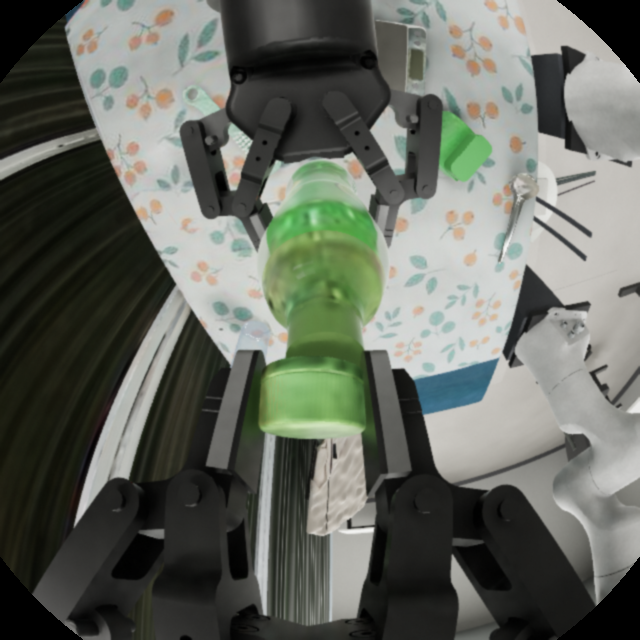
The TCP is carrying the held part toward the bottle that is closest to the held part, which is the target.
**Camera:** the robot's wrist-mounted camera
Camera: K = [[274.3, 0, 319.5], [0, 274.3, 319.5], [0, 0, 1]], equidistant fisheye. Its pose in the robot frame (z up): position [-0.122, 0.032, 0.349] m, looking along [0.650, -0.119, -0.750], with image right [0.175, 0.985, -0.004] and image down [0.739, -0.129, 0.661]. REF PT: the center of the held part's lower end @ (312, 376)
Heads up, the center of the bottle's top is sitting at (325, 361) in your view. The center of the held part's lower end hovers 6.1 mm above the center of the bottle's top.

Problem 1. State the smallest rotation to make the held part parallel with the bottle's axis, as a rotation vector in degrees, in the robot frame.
[-3, -16, 0]

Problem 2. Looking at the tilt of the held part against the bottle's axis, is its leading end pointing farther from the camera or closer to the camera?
closer

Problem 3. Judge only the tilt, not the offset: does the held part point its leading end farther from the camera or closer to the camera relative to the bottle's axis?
closer

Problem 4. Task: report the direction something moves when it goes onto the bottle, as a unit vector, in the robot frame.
[0.00, 0.00, -1.00]
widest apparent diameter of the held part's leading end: 102 px
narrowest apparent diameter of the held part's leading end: 37 px
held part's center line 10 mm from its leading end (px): (312, 409)
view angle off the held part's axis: 69 degrees
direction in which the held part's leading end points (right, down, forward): [0.00, -0.84, 0.54]
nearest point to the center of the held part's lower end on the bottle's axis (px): (325, 376)
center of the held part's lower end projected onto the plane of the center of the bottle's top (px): (313, 361)
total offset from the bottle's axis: 4 mm
